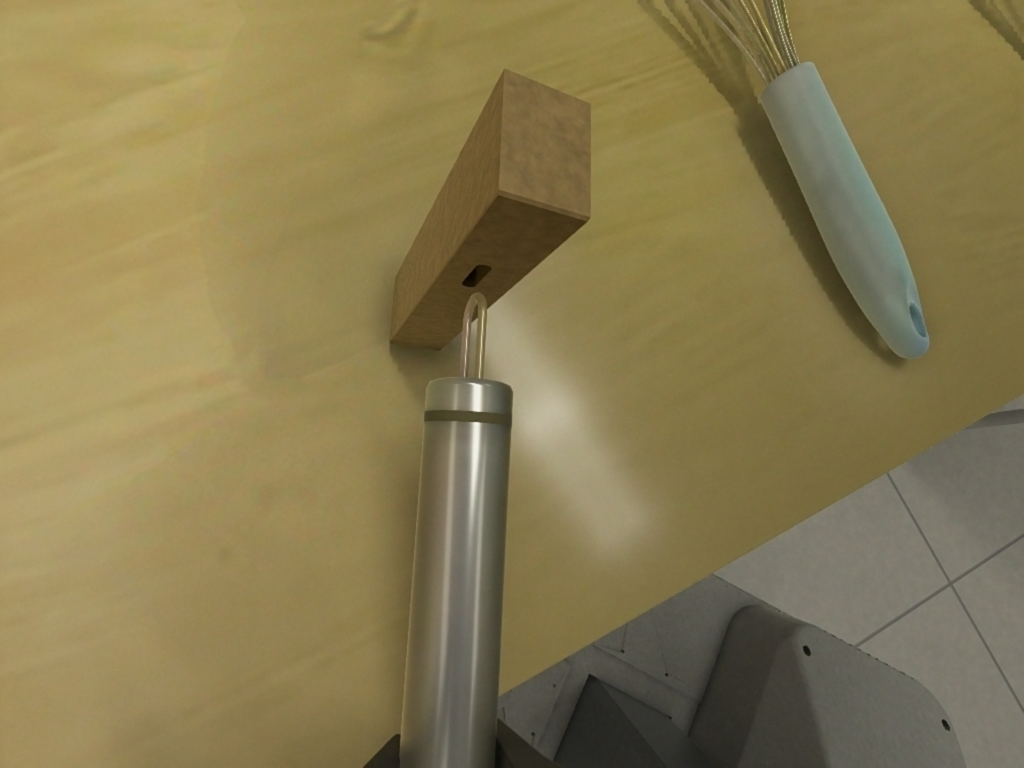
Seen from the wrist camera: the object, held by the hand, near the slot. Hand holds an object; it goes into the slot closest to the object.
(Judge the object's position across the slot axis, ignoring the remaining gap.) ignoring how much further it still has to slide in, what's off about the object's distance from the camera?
it's too close
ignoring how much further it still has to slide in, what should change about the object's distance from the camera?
make it farther
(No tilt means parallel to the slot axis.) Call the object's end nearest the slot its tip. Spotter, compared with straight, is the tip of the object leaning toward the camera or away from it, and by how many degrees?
Toward the camera, 5°
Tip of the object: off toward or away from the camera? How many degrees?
Toward, 5°
